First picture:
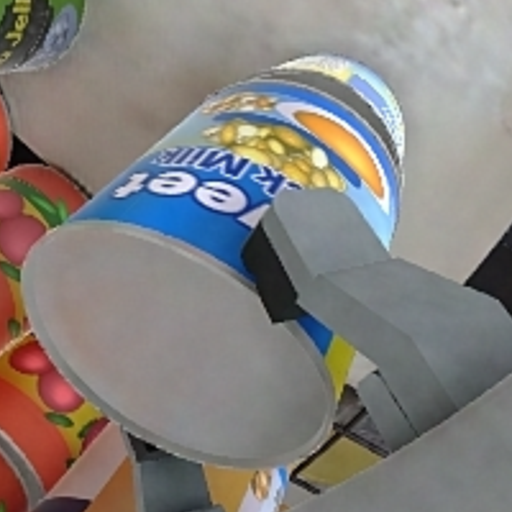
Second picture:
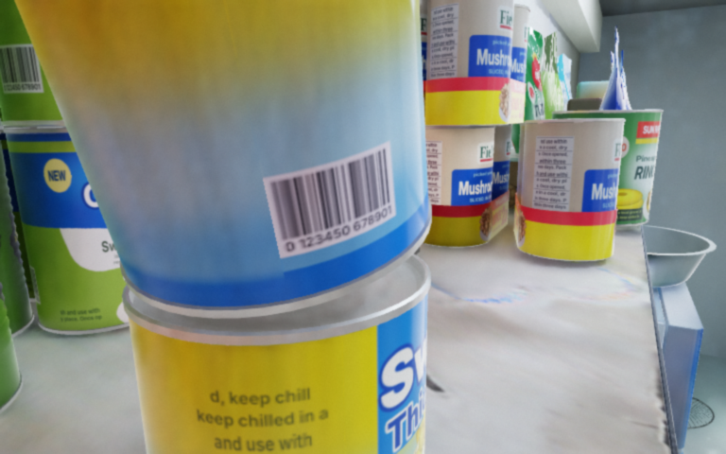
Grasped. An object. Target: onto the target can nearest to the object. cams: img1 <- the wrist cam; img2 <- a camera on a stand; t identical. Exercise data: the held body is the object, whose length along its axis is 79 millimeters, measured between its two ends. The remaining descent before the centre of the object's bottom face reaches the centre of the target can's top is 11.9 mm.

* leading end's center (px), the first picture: (282, 189)
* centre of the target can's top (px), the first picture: (290, 179)
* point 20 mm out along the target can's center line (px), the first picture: (276, 198)
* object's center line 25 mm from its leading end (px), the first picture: (253, 234)
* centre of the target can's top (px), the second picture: (284, 269)
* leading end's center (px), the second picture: (282, 224)
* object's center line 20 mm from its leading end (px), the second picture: (266, 148)
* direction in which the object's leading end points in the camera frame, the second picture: [0.11, 0.88, 0.46]
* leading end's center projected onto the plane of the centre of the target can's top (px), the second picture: (284, 269)
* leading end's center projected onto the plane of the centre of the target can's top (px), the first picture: (290, 179)

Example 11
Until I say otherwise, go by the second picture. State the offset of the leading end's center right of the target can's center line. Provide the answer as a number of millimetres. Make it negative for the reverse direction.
0

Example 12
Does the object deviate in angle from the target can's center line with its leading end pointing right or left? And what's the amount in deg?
right, 8°

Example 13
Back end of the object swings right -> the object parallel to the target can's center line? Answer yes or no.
yes

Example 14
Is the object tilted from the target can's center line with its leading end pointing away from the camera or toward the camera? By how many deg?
away, 13°

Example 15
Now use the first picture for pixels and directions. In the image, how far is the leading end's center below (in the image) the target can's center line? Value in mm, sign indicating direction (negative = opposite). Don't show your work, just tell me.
0
